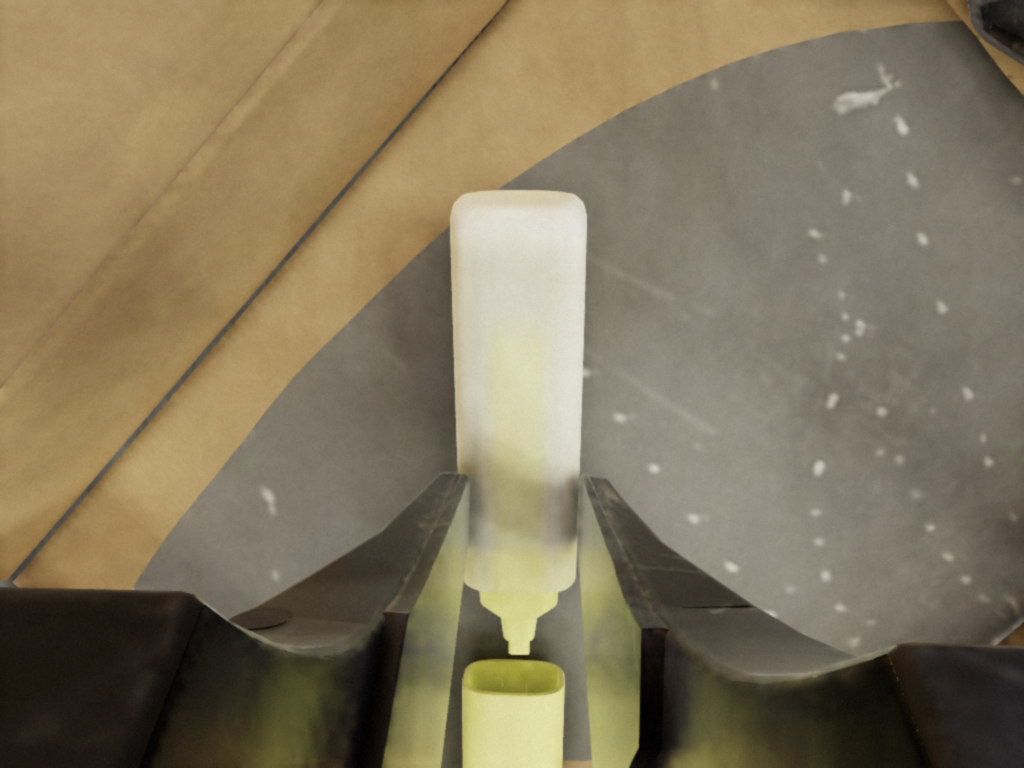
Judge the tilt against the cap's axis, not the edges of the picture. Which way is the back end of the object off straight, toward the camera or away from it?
Toward the camera, by 16°.
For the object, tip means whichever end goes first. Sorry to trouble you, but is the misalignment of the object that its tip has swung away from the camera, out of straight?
Yes
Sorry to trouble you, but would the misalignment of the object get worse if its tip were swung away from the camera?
Yes
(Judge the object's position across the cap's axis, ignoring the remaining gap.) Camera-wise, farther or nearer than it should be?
Nearer
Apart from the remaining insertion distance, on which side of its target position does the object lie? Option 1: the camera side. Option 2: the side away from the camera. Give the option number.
1
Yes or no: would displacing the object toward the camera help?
No
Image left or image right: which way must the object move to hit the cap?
Image left
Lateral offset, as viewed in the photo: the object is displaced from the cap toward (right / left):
Right
